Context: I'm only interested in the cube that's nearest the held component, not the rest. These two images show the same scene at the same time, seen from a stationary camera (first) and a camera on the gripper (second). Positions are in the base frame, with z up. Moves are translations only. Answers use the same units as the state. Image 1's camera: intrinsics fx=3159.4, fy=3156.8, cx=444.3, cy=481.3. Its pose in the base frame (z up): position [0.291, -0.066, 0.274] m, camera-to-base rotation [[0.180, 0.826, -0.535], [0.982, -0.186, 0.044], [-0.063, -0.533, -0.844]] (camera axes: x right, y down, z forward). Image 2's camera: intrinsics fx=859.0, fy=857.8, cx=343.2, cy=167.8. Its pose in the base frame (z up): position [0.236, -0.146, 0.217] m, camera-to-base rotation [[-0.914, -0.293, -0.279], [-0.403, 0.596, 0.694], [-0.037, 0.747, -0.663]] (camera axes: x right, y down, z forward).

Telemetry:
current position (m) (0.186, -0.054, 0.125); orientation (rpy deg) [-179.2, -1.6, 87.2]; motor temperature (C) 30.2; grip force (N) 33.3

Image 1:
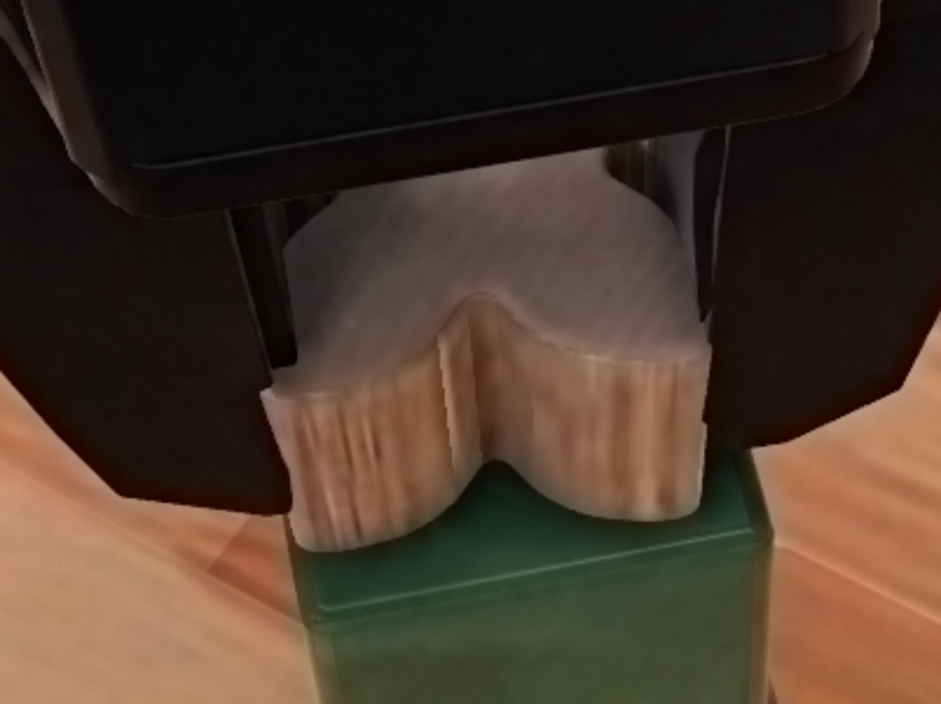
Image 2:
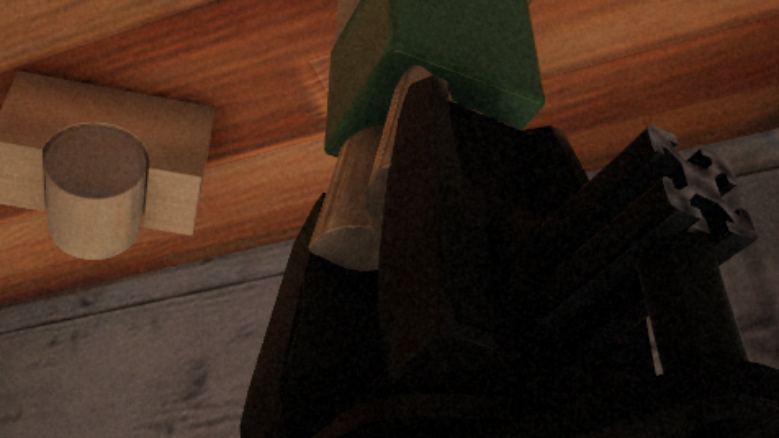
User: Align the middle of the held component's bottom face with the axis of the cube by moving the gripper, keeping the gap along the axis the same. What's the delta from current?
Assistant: (0.000, 0.000, 0.000)
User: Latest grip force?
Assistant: 33.3 N
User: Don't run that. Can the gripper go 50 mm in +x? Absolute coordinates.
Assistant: (0.236, -0.054, 0.125)
